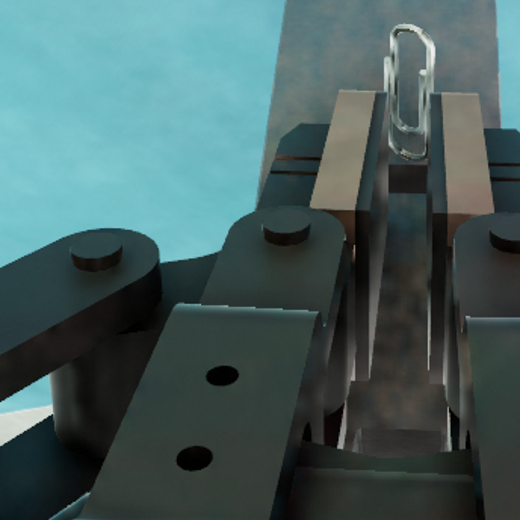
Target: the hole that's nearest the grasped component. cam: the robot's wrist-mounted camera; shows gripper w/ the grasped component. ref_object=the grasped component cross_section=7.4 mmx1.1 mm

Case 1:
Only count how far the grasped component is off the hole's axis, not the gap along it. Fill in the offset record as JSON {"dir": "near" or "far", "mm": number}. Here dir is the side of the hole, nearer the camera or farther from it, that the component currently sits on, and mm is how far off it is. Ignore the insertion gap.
{"dir": "far", "mm": 2}
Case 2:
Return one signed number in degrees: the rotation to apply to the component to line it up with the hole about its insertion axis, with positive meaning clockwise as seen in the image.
-24
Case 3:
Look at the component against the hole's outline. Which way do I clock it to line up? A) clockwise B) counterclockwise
B
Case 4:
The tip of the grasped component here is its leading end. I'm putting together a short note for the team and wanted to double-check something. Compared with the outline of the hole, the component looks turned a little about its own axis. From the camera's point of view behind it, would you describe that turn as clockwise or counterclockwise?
Clockwise
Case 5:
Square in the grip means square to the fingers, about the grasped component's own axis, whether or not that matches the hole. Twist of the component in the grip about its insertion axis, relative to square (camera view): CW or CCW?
CW
